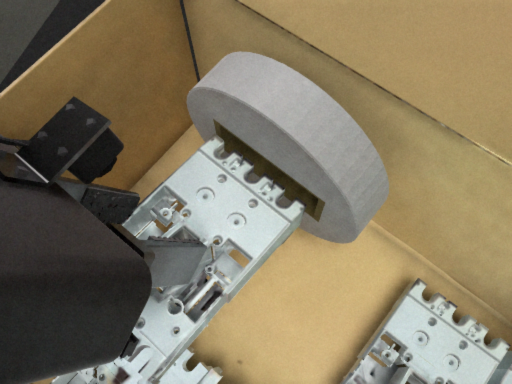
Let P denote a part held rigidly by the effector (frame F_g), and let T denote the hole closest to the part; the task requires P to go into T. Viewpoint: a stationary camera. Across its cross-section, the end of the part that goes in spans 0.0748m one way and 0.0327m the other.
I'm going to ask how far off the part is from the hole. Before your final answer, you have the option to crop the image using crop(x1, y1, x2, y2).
crop(160, 80, 350, 270)
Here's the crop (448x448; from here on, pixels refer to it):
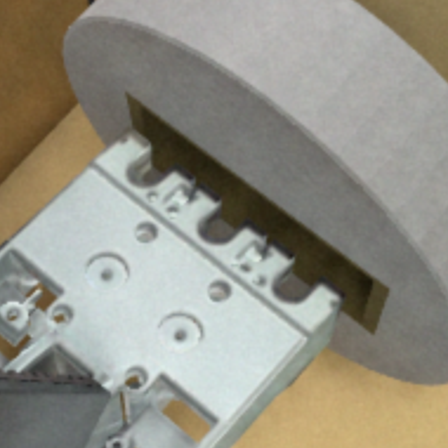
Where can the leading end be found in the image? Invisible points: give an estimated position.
(231, 235)
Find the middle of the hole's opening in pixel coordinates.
(252, 216)
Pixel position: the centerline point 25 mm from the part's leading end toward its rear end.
(171, 297)
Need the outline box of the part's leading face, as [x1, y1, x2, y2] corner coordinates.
[128, 125, 347, 340]
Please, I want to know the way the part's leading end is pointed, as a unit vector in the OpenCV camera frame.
[0.65, -0.68, 0.35]
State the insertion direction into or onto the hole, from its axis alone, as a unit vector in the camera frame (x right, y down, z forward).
[0.64, -0.72, 0.26]
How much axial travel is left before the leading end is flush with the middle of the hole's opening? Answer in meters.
0.004 m
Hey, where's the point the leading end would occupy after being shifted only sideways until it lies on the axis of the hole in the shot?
(242, 228)
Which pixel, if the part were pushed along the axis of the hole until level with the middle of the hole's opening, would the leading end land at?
(241, 223)
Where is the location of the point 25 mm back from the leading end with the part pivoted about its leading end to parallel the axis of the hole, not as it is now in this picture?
(172, 301)
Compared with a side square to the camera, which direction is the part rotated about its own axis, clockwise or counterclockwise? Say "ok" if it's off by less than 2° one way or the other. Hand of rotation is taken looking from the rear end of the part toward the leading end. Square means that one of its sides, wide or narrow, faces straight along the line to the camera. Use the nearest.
counterclockwise
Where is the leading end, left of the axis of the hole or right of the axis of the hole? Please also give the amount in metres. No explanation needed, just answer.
0.001 m left
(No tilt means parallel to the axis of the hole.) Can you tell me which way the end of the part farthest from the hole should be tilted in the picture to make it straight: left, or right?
Right
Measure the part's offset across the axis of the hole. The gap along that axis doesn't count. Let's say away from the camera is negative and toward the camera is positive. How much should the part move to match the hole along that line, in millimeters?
+12 mm
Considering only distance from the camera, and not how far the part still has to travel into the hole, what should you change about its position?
Move it closer to the camera
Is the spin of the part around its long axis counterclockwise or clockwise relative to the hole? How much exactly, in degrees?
0°
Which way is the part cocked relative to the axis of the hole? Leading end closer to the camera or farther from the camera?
farther
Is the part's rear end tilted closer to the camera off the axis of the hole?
yes
